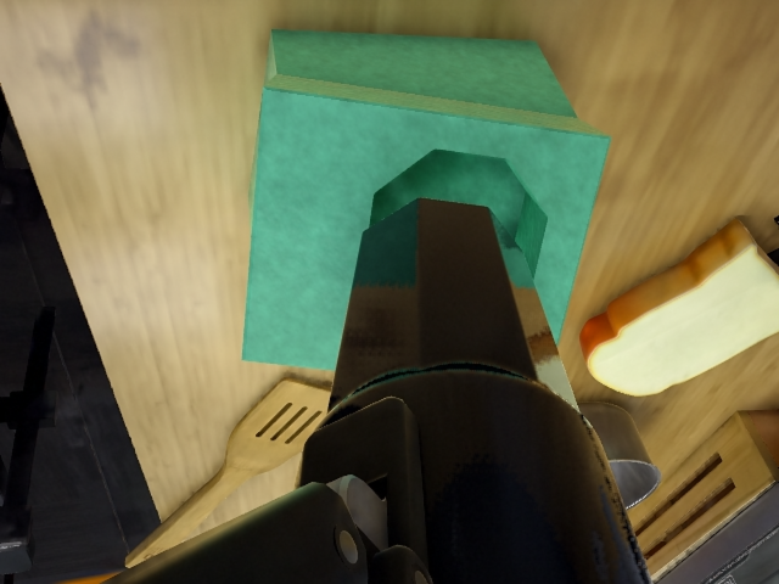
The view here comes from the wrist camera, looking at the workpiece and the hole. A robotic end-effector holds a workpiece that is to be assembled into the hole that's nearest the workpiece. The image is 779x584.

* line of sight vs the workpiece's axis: 37°
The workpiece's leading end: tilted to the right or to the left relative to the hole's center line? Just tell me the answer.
right
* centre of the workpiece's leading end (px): (437, 268)
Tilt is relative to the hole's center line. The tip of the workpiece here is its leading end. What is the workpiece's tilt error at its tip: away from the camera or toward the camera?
The tip is off by 15° toward the camera.
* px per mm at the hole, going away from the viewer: 2.8
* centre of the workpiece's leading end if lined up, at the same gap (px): (462, 259)
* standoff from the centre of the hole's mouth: 20 mm
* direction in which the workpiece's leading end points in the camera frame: [0.01, -0.63, 0.78]
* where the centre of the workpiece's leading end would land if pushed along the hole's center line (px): (431, 248)
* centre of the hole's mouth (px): (455, 240)
